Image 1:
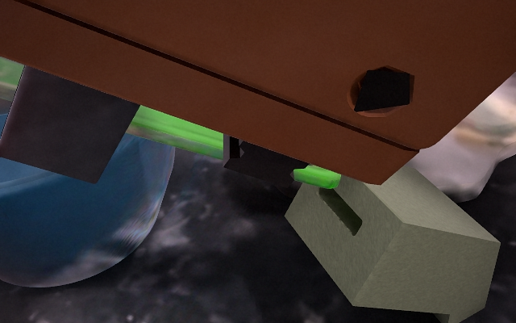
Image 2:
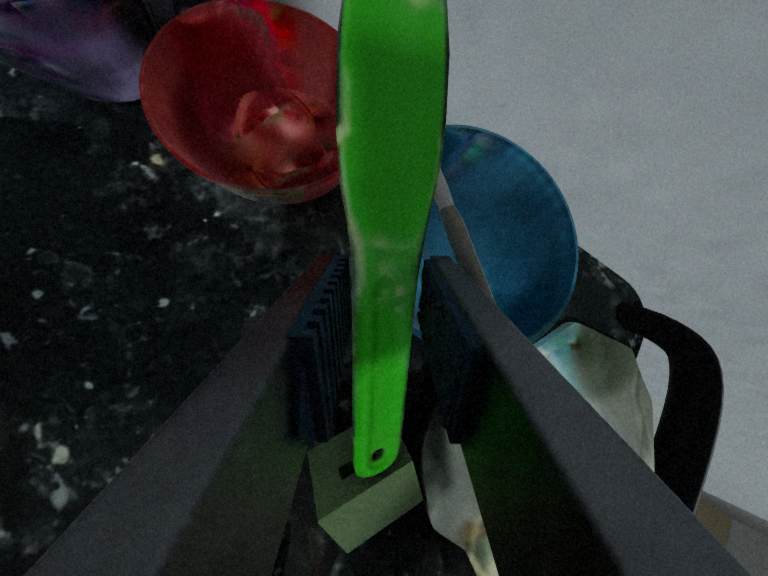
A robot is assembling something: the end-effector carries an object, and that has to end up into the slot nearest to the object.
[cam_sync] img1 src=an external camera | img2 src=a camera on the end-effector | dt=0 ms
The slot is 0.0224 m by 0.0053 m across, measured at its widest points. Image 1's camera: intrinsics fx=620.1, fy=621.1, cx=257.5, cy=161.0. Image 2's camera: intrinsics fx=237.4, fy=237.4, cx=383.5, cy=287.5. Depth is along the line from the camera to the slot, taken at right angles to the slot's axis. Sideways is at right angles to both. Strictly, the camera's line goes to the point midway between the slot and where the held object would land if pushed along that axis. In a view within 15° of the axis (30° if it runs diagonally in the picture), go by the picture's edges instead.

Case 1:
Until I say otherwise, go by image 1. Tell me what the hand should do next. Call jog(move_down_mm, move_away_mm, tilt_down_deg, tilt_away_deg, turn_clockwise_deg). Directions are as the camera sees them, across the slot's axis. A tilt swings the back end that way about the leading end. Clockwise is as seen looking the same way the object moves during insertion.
jog(8.7, -0.1, 3, -18, 3)
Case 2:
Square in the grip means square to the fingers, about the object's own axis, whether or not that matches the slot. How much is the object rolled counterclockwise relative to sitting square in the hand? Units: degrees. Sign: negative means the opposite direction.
26
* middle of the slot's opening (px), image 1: (338, 206)
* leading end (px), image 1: (337, 175)
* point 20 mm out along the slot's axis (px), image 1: (284, 195)
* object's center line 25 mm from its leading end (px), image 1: (257, 151)
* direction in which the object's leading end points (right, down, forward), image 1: [0.92, 0.26, 0.29]
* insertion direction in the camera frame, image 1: [0.80, 0.19, 0.57]
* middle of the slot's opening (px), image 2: (363, 459)
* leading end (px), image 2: (376, 470)
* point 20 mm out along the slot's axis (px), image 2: (351, 435)
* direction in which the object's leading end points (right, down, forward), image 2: [-0.05, 0.94, 0.33]
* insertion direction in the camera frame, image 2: [0.19, 0.84, 0.50]
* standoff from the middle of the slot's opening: 2.8 mm
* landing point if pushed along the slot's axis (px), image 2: (378, 473)
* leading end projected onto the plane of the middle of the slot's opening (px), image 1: (344, 176)
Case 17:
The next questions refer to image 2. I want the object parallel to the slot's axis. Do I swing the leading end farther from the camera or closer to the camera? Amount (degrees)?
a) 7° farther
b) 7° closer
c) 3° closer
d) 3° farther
d
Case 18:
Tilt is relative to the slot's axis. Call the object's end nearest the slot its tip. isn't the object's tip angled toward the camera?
yes
